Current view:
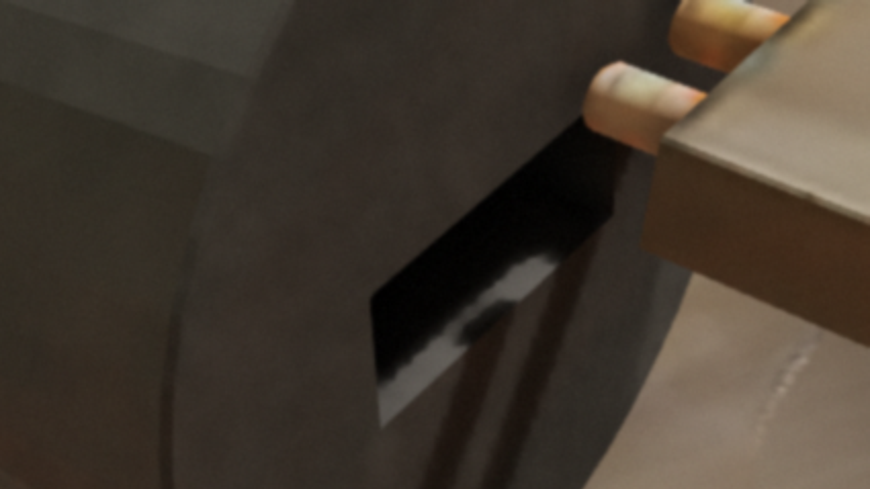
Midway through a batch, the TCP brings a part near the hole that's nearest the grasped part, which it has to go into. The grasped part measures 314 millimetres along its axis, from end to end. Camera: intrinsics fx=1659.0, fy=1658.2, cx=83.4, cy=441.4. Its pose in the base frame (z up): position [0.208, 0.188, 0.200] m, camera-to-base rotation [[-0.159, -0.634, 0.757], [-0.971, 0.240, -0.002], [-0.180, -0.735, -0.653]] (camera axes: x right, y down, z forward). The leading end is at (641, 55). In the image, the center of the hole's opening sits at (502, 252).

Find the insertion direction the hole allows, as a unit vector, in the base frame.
[0.81, 0.59, 0.00]
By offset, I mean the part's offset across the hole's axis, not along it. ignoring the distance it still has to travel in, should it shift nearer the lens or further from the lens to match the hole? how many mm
nearer the lens, 12.2 mm
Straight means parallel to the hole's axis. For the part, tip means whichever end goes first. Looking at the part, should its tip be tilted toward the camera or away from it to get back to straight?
away
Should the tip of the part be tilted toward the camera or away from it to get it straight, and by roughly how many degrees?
Away from the camera, 4.8°
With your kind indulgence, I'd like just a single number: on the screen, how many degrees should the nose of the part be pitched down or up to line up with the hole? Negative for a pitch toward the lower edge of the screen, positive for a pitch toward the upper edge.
-5.2°
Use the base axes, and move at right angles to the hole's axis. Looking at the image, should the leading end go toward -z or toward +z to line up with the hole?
-z
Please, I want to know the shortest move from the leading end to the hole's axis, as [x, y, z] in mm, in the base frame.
[-15.4, 21.2, -13.9]
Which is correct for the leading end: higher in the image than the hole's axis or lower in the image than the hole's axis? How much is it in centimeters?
higher, 2.70 cm
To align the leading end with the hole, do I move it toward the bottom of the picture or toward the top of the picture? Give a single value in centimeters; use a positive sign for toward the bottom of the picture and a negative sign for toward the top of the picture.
2.70
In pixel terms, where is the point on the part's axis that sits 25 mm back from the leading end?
(838, 127)
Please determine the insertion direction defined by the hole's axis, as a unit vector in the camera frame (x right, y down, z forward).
[-0.70, -0.37, 0.61]
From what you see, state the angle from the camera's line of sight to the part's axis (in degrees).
69.2°
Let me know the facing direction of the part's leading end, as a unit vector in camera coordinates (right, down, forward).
[-0.72, -0.45, 0.52]
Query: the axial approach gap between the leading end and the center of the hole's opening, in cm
0.24 cm
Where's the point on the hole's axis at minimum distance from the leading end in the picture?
(519, 258)
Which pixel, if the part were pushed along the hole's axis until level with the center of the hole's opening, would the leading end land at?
(623, 50)
